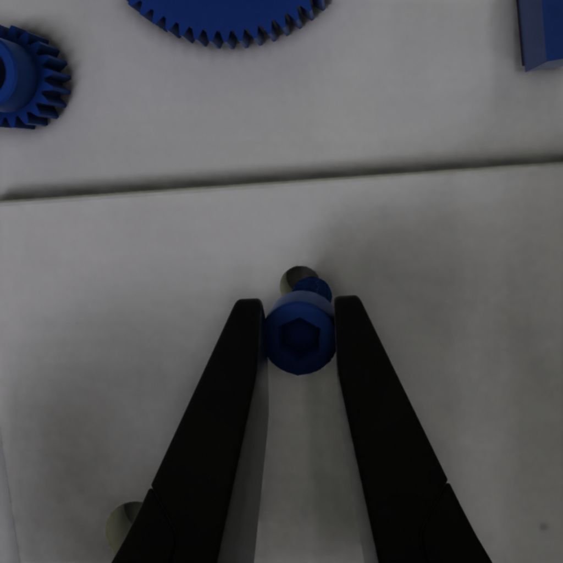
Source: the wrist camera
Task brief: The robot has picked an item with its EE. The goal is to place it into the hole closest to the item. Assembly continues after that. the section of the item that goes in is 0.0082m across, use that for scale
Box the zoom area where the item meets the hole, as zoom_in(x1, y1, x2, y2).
zoom_in(230, 220, 350, 340)
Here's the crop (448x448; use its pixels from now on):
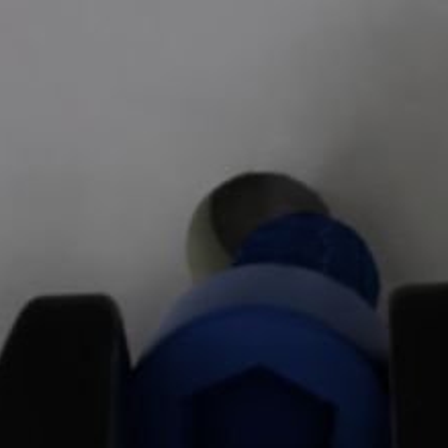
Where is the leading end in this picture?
(304, 282)
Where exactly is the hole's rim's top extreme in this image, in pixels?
(263, 172)
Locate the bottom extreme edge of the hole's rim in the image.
(262, 323)
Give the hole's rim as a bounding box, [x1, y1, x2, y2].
[187, 173, 338, 322]
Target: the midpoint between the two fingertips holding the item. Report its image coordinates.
(234, 343)
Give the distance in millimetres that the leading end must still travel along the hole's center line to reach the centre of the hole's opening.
Hard to tell from nearly end-on: roughly 6 to 22 mm. A side view would settle it.
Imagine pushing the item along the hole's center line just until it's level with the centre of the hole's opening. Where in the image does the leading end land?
(314, 249)
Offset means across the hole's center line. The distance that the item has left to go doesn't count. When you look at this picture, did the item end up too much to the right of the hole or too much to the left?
right
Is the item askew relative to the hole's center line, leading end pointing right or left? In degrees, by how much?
right, 1°
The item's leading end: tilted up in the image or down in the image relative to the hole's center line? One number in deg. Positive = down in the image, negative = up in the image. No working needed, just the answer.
-4
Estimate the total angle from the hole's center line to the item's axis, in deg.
4°
